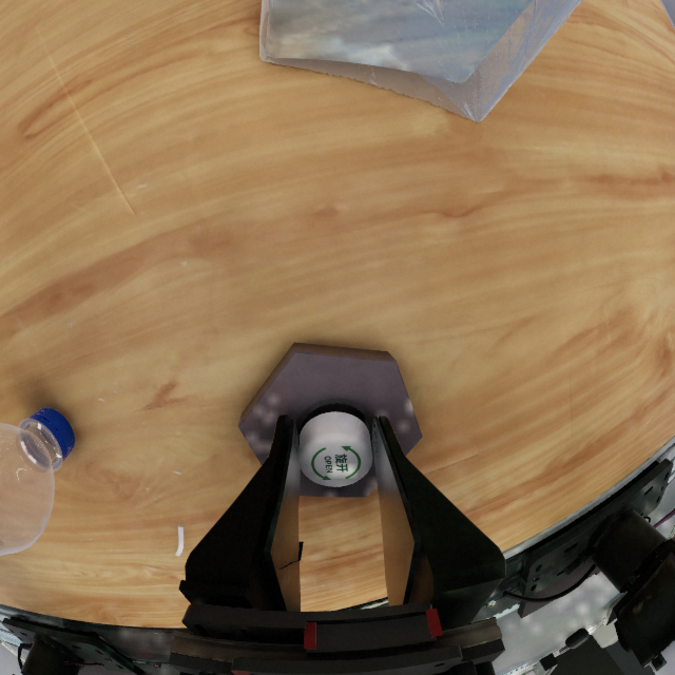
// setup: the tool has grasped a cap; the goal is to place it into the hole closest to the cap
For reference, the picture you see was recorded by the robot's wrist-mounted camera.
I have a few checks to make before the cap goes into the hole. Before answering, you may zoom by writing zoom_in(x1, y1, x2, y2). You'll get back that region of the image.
zoom_in(240, 370, 390, 520)
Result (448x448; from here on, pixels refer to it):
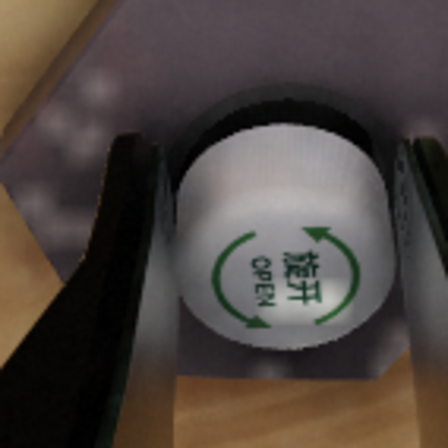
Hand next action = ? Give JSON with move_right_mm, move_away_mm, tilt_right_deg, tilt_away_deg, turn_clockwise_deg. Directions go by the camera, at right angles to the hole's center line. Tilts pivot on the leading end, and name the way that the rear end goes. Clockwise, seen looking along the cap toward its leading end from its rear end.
{"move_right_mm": 0.5, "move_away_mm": 0.3, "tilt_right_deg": 7, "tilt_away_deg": -6, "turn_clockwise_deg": 0}
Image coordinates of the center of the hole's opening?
[282, 193]
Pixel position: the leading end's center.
[282, 209]
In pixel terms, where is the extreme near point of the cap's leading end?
[259, 126]
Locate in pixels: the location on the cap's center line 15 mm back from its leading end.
[286, 279]
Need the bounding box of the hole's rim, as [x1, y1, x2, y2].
[176, 99, 385, 279]
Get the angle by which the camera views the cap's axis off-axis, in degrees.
39 degrees
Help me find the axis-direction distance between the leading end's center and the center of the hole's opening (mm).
4.7 mm
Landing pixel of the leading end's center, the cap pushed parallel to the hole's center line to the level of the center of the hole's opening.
[278, 192]
